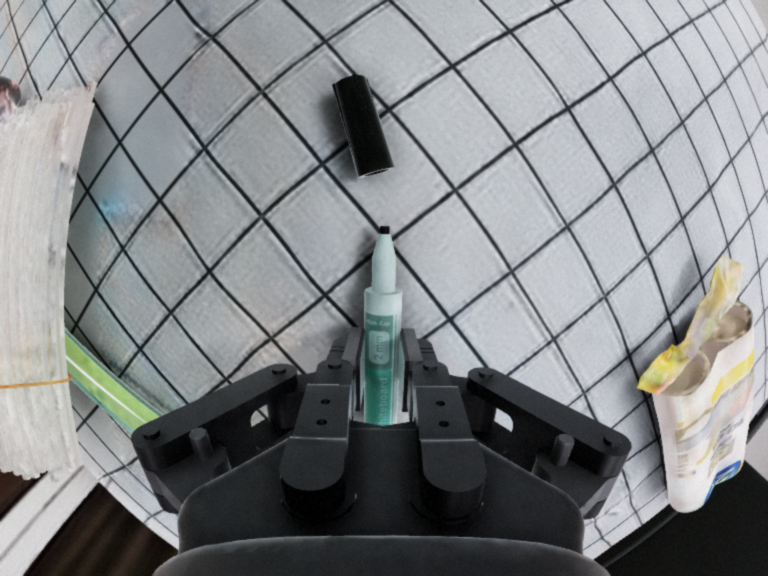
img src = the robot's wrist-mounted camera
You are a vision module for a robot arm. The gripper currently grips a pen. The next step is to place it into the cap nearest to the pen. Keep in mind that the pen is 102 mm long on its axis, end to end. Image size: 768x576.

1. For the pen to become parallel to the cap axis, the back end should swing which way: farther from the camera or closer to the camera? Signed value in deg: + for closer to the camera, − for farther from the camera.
0
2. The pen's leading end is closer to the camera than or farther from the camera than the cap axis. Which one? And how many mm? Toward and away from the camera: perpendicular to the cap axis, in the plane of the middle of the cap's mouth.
Unclear from this view: probably between 16 mm closer and 4 mm farther. A closer look or another angle would help.
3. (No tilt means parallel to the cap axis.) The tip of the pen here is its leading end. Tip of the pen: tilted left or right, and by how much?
Right by 17°
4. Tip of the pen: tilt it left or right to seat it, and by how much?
Left by 17°
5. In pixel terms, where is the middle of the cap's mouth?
[376, 172]
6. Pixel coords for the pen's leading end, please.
[384, 226]
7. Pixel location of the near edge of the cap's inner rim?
[376, 171]
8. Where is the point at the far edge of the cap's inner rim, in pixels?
[376, 173]
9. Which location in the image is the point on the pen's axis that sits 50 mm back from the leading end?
[382, 339]
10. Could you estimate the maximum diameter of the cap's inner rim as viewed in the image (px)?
25 px
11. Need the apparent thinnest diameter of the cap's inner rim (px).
2 px
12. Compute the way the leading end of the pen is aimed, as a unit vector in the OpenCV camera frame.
[0.02, -0.97, -0.23]
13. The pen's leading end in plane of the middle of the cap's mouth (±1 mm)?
No
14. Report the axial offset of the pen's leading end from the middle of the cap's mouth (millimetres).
22 mm
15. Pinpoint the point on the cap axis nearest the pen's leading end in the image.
[391, 224]
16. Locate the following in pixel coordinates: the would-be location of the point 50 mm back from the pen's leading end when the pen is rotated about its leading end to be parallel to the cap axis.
[414, 335]
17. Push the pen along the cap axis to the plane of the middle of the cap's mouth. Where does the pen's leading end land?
[370, 174]
